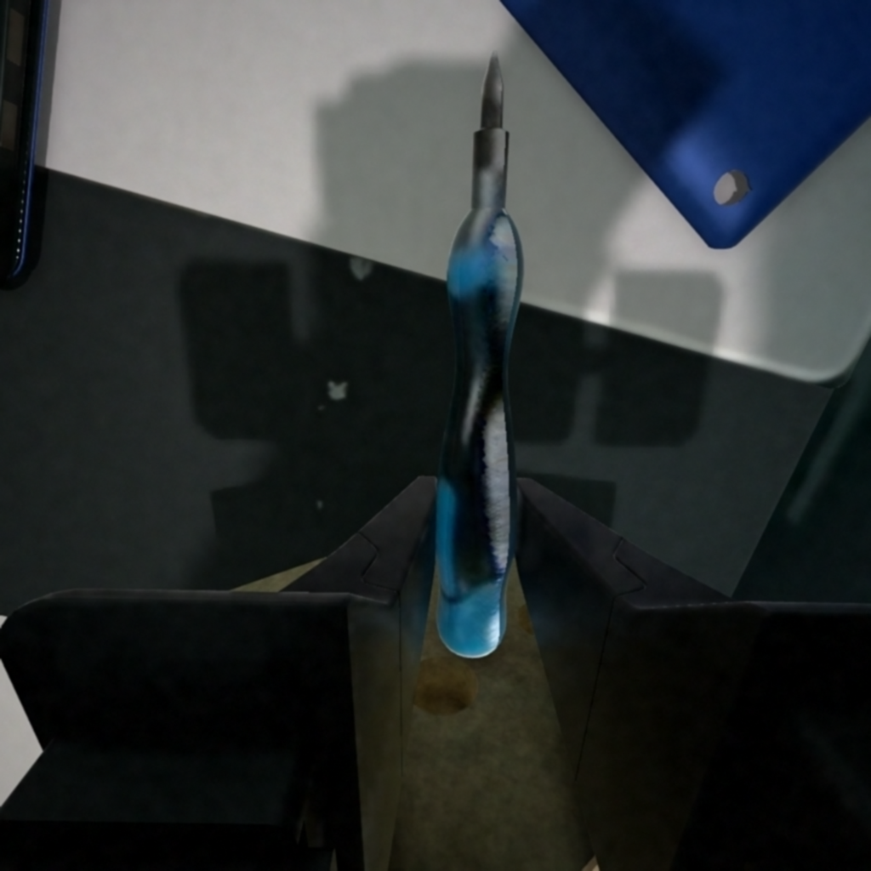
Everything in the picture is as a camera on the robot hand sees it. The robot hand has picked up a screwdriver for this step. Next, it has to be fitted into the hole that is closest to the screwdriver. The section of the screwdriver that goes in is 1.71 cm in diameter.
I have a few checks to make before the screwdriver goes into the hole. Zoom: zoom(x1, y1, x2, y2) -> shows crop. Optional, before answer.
zoom(310, 350, 730, 770)
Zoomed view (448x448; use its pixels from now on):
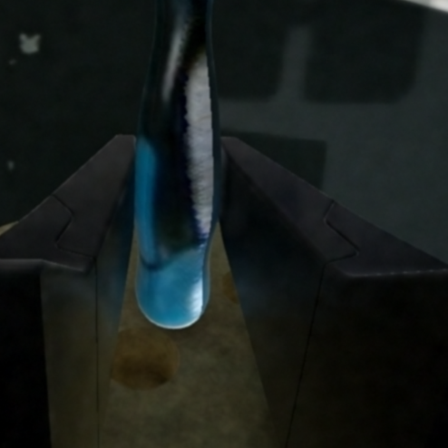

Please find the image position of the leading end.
(171,308)

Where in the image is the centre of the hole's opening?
(140,355)

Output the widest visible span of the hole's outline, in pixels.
79 px

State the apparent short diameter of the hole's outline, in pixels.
62 px

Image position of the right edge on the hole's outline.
(180,357)

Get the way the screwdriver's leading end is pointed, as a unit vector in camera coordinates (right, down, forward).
[-0.01, 0.93, 0.36]

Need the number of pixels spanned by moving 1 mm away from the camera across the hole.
3.5

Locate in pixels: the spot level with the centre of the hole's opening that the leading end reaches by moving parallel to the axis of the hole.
(170,333)

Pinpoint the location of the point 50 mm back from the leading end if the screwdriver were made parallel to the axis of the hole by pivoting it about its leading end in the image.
(176,107)

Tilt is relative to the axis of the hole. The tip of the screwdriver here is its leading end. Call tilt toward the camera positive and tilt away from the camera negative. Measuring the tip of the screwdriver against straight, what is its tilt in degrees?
-4°

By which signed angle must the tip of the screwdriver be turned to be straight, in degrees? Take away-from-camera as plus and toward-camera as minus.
-4°

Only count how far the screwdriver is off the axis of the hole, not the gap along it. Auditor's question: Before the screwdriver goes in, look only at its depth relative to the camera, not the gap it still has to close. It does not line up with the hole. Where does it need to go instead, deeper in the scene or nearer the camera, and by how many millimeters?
Nearer the camera, 7.0 mm

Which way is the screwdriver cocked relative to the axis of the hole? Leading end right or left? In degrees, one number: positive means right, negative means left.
-1
